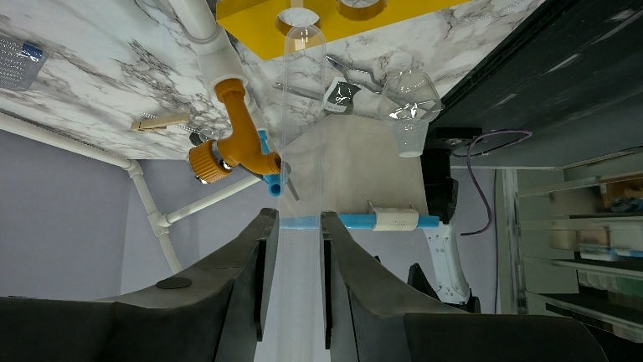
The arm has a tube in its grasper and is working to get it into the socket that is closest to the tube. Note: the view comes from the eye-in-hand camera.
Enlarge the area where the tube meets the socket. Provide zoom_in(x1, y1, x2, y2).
zoom_in(200, 0, 420, 220)
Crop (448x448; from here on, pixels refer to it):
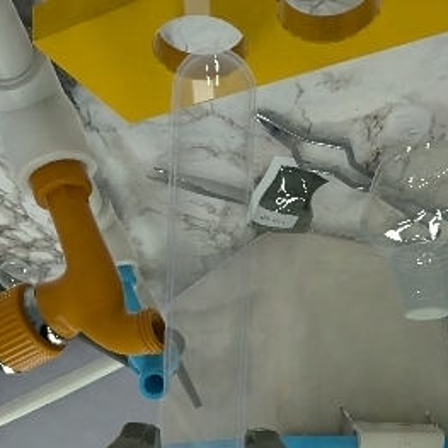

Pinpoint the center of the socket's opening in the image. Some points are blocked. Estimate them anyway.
(200, 50)

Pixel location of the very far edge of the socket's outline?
(200, 79)

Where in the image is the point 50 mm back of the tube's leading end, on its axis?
(208, 269)

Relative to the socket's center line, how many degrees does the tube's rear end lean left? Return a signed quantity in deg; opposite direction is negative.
+1

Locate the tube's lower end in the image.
(216, 50)

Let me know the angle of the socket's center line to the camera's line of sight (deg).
53°

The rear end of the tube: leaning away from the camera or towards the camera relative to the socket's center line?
Away

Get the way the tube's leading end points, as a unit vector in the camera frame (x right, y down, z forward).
[0.04, -1.00, -0.07]

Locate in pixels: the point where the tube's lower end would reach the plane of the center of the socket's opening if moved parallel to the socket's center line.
(216, 37)

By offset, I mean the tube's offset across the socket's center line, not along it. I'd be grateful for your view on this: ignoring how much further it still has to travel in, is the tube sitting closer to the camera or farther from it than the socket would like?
closer

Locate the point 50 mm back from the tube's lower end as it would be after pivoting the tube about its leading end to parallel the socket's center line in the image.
(214, 259)

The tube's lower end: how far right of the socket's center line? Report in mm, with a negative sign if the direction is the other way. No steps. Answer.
+4

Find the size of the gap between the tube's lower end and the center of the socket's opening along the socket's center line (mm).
3 mm
